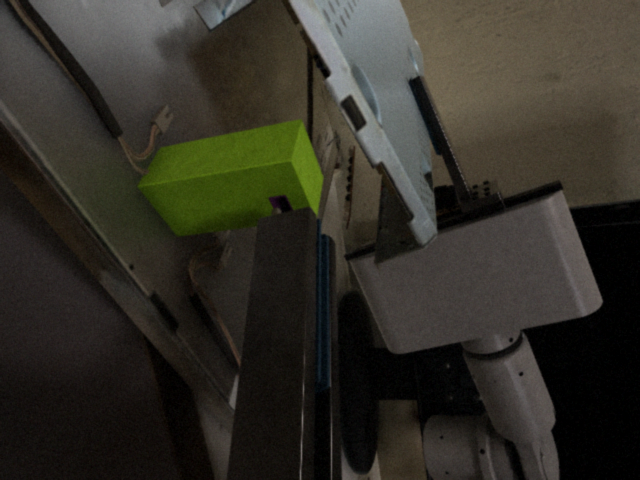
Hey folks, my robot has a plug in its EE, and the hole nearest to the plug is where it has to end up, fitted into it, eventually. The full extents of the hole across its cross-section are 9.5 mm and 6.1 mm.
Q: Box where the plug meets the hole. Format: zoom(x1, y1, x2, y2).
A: zoom(250, 150, 350, 250)
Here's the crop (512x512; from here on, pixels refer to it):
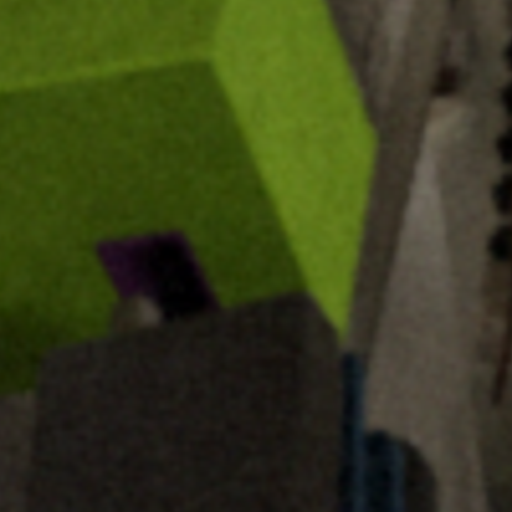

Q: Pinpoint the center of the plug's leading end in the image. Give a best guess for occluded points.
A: [153, 321]

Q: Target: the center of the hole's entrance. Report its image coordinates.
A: [164, 290]

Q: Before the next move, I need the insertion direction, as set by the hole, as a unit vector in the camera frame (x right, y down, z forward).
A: [0.12, -0.75, 0.65]

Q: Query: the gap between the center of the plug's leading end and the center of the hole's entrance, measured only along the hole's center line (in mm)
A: 6.6 mm

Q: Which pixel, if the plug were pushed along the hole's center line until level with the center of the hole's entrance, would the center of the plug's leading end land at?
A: [169, 258]

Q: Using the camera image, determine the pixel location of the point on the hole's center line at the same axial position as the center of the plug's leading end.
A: [148, 353]

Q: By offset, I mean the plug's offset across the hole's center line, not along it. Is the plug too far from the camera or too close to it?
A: Too close to the camera, by 3.5 mm.

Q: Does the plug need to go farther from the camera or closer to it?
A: Farther from the camera, by 3.5 mm.

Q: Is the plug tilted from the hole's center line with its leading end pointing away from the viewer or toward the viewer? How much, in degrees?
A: Toward, 7°

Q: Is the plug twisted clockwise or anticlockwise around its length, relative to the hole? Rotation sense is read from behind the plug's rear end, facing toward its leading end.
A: Anticlockwise
